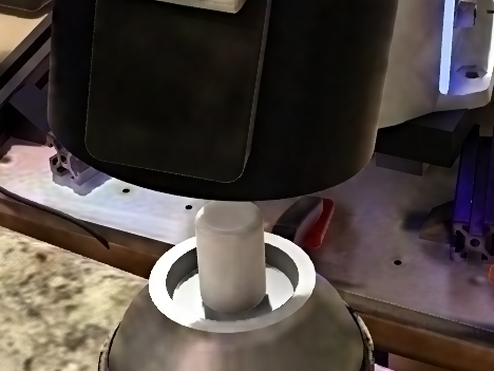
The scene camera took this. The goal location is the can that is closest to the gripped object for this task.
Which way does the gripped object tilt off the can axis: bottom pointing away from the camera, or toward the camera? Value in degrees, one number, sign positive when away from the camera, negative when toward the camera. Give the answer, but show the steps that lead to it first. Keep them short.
If it were straight, the gripped object would be seen about 59° from end-on
It's seen about 65° from end-on
Its tail end leans 65 - 59 = 6° away from the camera, so its bottom points toward the camera
Final answer: -6
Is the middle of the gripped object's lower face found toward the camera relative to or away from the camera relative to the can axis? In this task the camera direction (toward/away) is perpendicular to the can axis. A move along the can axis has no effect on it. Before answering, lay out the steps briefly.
Bottom at (213, 123), can at (228, 214)
Gap along the axis ≈ 24.1 mm
Pushed straight on, it lands at (221, 246)
Its miss has a component of 31.9 px toward the camera
Scale that way ≈ 3.42 px/mm
Offset = 31.9 / 3.42 = 9.3 mm
Final answer: toward
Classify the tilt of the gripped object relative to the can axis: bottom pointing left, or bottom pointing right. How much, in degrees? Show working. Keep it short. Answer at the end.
Bottom at (213, 123)
10 mm back along its center line: (220, 64)
If it were straight, that would be at (209, 67)
The difference has a component of 10.3 px right
At about 6.5 px/mm, that's 10.3 / 6.5 = 1.6 mm
Its tail end leans asin(1.6 / 10) = 9° that way, so its bottom points left
Final answer: 9° left
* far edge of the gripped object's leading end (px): (208, 59)
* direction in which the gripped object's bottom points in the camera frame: [-0.14, 0.90, 0.41]
